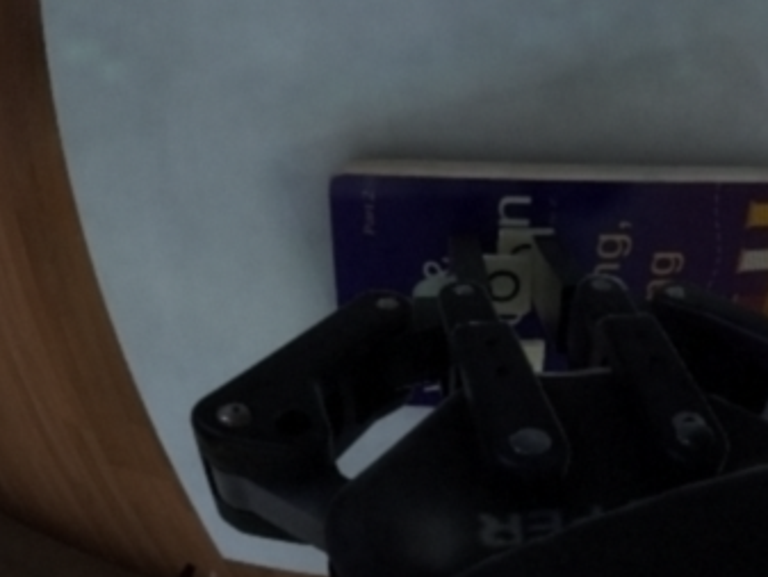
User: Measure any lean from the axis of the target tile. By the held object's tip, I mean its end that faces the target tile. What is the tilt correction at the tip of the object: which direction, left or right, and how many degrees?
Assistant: Right, 9.0°
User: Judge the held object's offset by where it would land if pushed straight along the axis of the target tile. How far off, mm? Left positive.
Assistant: 9.7 mm
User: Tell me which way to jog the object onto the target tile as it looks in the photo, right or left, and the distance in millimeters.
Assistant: Right, 9.7 millimeters
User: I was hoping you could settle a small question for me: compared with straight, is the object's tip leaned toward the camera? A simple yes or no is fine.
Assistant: No
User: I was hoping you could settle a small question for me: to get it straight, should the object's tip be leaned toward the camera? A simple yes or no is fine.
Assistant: Yes
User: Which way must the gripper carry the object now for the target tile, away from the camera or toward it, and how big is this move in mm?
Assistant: Toward the camera, 2.0 mm.
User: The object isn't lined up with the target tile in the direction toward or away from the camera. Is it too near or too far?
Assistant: Too far
